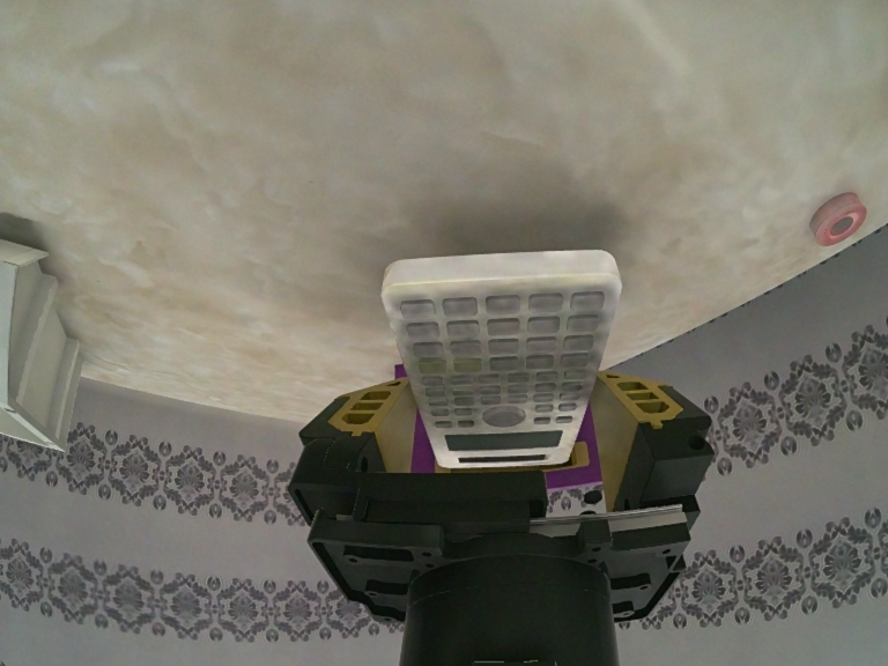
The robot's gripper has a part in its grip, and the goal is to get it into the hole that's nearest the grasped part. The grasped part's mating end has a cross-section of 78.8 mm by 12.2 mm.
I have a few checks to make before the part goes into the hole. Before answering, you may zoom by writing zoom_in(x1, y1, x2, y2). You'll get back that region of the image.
zoom_in(370, 220, 660, 510)
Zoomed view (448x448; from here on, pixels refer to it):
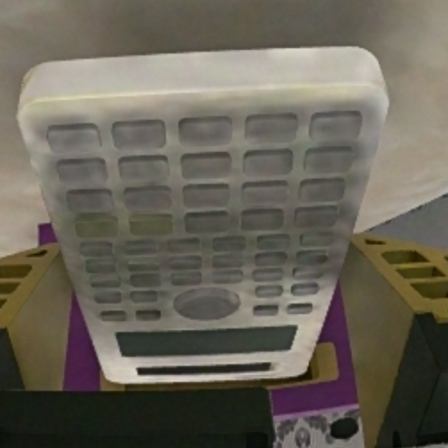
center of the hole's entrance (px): (219, 375)
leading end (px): (205, 368)
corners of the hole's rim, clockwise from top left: (119, 368), (315, 347), (319, 379), (121, 400)
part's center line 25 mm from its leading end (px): (205, 344)
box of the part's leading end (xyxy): [113, 349, 298, 384]
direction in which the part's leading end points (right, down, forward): [0.12, 0.60, 0.79]
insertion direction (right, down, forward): [0.14, 0.44, 0.89]
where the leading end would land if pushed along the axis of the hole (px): (205, 369)
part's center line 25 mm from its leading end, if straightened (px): (205, 356)
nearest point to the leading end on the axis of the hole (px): (219, 374)

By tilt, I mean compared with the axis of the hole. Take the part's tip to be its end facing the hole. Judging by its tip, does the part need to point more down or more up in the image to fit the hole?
up

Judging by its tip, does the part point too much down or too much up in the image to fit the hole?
down

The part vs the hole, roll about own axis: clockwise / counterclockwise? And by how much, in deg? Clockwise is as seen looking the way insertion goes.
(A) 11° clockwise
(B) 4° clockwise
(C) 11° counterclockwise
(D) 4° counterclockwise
B

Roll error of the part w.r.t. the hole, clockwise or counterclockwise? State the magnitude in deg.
4° clockwise

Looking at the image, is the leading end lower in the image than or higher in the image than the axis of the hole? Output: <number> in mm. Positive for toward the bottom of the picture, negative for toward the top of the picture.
-3.0

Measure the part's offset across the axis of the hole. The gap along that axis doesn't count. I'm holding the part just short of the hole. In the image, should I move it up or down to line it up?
down

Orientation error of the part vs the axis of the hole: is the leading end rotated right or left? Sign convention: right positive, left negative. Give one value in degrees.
-1
